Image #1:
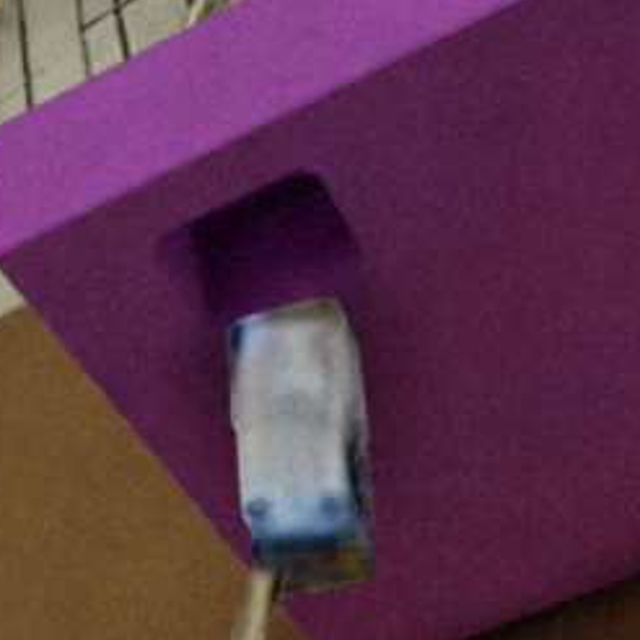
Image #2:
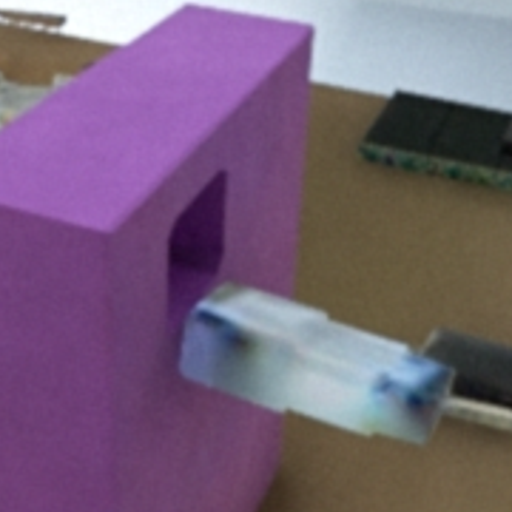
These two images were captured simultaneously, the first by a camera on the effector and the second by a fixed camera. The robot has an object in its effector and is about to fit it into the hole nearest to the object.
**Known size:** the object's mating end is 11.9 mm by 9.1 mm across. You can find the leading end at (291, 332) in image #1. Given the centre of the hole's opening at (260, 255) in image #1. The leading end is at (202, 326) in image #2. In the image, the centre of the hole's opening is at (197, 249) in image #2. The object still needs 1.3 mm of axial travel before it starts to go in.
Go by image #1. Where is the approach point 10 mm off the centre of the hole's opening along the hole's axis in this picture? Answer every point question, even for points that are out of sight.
(274, 324)
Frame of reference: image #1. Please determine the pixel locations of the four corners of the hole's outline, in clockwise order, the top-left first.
(143, 242), (310, 162), (374, 268), (214, 340)
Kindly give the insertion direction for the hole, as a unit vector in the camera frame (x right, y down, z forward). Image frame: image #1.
[-0.09, -0.70, 0.70]
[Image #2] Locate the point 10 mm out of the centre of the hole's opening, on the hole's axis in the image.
(280, 268)
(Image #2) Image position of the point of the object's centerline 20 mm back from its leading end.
(363, 377)
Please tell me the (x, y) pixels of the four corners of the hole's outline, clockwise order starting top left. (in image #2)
(228, 160), (222, 267), (166, 343), (167, 227)
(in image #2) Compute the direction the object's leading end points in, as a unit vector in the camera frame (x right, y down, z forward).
[-0.94, -0.22, 0.26]
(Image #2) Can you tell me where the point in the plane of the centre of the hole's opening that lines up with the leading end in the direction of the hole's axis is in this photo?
(191, 323)
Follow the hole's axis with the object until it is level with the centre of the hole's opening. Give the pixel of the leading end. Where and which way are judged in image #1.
(290, 323)
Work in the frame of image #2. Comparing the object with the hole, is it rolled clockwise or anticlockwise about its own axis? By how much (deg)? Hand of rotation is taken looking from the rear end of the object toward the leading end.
clockwise, 7°
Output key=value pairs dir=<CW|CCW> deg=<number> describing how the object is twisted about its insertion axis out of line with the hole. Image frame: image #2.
dir=CW deg=7
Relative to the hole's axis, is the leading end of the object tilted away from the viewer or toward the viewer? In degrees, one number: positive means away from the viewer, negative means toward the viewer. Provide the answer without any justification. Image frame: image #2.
2
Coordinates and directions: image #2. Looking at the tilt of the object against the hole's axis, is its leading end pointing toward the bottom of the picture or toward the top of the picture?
up
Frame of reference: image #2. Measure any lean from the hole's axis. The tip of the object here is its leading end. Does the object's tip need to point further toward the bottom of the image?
Yes
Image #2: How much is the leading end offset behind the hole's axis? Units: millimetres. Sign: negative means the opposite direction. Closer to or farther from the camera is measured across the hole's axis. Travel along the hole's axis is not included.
4.3
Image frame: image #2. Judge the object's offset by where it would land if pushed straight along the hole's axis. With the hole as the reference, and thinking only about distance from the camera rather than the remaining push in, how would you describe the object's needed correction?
Closer to the camera
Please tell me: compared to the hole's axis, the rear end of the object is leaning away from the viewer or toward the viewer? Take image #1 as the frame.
away
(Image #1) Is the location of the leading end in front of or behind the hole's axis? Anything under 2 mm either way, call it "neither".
behind
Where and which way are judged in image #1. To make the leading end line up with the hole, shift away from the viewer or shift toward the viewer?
toward
